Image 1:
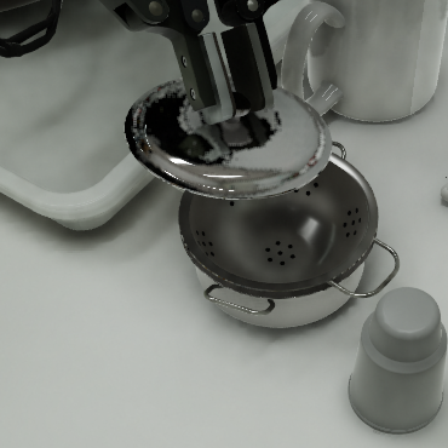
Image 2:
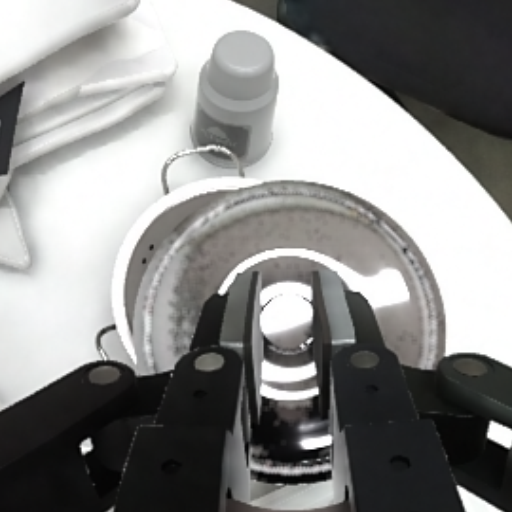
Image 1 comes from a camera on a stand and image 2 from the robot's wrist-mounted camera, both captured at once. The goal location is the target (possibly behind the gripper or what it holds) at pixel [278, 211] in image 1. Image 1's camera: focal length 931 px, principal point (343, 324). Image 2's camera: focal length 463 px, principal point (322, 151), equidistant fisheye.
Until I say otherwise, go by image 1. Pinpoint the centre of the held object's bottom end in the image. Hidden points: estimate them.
(229, 134)
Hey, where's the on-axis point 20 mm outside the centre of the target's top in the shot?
(278, 183)
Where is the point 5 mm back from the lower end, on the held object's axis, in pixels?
(230, 125)
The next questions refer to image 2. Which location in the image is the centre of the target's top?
(238, 290)
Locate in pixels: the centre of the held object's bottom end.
(289, 328)
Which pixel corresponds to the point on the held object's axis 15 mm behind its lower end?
(288, 323)
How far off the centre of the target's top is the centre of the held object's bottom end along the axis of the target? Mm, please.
41.8 mm
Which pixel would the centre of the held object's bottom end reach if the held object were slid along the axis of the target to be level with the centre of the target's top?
(270, 344)
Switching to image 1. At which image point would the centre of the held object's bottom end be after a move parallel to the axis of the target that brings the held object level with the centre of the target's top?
(235, 194)
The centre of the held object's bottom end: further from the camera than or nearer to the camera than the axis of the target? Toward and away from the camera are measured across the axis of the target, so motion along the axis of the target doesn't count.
further
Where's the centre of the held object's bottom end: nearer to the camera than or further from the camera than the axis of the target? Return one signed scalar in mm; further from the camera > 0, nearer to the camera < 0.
12.5
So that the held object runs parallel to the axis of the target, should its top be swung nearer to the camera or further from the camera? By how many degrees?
nearer, 8°
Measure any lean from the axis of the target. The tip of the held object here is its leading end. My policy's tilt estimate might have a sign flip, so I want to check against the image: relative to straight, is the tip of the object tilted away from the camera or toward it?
The tip is tilted toward the camera.
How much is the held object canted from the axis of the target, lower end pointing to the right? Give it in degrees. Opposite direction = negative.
-8
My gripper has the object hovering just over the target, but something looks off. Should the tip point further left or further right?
Further right.
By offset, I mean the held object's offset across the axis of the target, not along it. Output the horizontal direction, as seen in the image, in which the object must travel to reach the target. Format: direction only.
right
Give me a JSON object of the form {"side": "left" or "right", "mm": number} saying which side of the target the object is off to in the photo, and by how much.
{"side": "left", "mm": 21.4}
